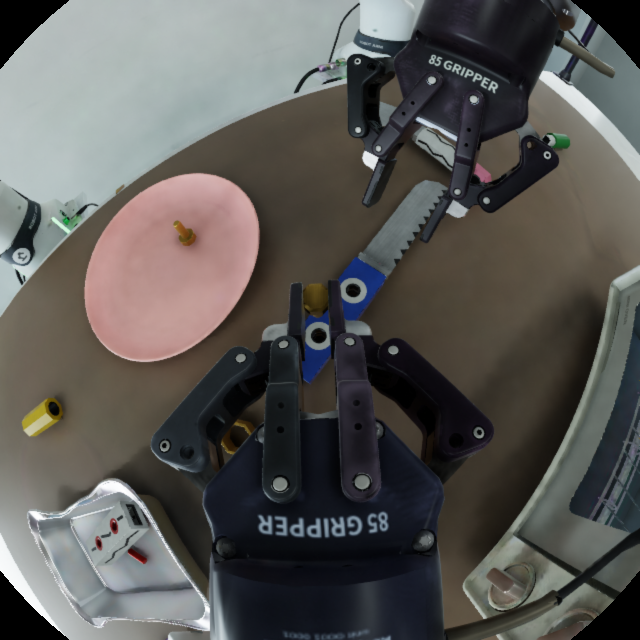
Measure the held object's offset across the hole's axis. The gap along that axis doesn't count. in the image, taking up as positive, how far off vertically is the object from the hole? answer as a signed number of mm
+8.9 mm
